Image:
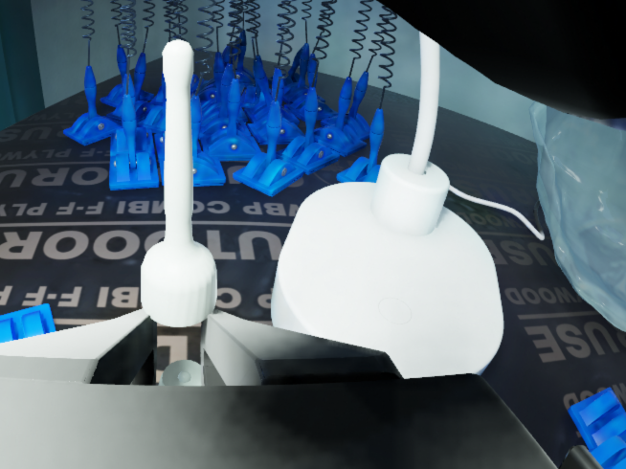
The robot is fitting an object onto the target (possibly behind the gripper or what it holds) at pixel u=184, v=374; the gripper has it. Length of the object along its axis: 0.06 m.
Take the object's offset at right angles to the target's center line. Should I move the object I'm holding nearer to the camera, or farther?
I should move it farther.
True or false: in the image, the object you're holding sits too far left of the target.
True
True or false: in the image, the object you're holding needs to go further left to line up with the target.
False
